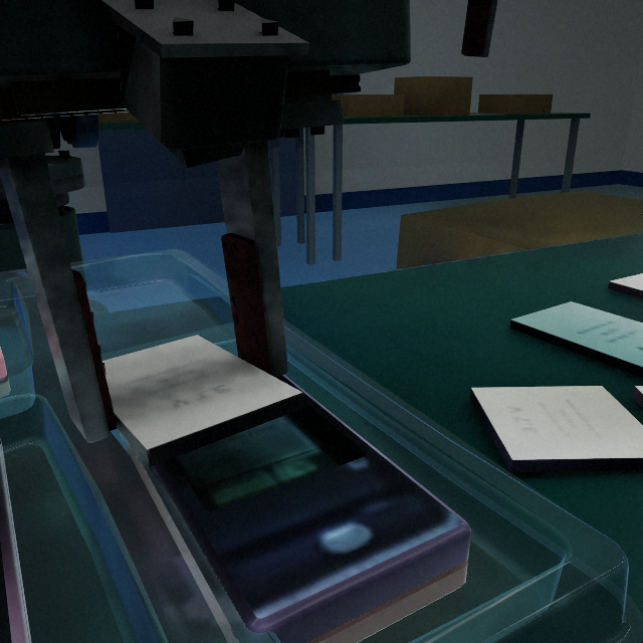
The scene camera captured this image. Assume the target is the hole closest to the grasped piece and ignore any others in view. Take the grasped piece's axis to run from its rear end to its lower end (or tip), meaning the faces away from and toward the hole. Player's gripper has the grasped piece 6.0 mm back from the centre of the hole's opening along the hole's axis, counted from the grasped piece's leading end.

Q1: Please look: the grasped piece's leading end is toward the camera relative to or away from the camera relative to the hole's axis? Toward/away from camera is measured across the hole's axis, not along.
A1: away
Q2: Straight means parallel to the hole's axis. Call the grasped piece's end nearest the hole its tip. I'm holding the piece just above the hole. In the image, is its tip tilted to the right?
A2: Yes
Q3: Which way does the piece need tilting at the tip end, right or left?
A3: Left
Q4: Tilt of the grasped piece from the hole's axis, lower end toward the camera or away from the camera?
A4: toward
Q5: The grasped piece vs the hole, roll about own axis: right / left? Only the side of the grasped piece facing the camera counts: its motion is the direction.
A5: right
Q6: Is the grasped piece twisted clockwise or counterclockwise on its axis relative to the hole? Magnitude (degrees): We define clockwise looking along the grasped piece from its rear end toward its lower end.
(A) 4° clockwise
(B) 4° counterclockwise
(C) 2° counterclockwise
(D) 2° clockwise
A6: B
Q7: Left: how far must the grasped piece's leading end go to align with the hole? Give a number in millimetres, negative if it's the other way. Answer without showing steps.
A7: -15.1
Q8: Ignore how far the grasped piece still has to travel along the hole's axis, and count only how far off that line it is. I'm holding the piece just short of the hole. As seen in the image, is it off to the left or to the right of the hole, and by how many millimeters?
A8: To the left, 15.1 mm
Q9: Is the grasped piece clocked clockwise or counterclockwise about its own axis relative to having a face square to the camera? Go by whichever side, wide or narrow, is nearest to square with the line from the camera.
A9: counterclockwise
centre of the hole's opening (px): [236, 419]
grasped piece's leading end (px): [180, 393]
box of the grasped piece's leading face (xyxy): [76, 346, 304, 467]
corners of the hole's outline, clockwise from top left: [127, 389], [255, 359], [370, 455], [206, 514]
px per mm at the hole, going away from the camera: 1.8
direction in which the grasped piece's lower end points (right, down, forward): [0.09, 0.95, 0.31]
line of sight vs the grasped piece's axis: 67°
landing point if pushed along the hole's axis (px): [182, 412]
